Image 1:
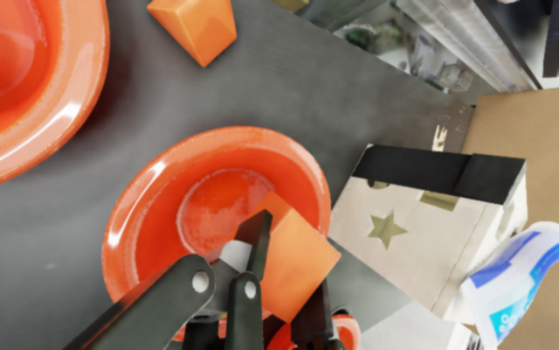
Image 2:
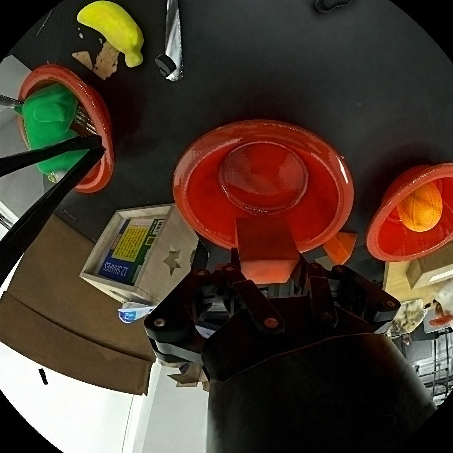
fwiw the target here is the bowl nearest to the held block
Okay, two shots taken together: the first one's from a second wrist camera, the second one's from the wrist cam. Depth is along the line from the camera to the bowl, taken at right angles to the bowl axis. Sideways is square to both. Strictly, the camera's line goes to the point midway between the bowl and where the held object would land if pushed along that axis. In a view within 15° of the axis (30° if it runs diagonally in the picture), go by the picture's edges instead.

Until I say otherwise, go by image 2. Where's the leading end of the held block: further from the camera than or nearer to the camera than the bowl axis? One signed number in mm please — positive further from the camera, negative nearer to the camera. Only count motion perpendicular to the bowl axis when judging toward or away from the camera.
15.5
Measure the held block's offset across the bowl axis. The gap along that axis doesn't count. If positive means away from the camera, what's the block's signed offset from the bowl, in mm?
+15.5 mm
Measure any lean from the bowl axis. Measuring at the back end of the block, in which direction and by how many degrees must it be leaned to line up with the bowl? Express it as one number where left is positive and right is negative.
+10.0°
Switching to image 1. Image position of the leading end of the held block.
(270, 232)
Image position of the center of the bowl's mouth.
(251, 240)
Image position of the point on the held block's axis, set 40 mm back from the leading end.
(292, 261)
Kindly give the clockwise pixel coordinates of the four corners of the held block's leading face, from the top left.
(271, 189), (308, 226), (269, 273), (224, 240)
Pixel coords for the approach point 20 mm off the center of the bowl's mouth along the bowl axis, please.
(261, 255)
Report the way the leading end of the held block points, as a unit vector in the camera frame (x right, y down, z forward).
[-0.36, -0.12, 0.93]
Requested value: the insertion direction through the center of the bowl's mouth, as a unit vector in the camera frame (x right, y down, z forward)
[-0.48, -0.22, 0.85]
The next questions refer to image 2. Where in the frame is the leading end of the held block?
(259, 232)
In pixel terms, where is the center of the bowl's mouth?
(260, 211)
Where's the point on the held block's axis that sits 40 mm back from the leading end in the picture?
(262, 269)
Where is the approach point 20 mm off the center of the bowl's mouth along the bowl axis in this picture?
(258, 228)
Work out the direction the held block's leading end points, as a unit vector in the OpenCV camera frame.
[0.01, -0.78, 0.63]
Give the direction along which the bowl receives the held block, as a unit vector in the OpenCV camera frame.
[0.18, -0.78, 0.60]
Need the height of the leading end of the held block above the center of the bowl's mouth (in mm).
13.2 mm
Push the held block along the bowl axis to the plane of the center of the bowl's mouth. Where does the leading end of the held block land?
(260, 222)
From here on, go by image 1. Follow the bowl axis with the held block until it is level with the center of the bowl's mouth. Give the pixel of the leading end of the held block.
(263, 224)
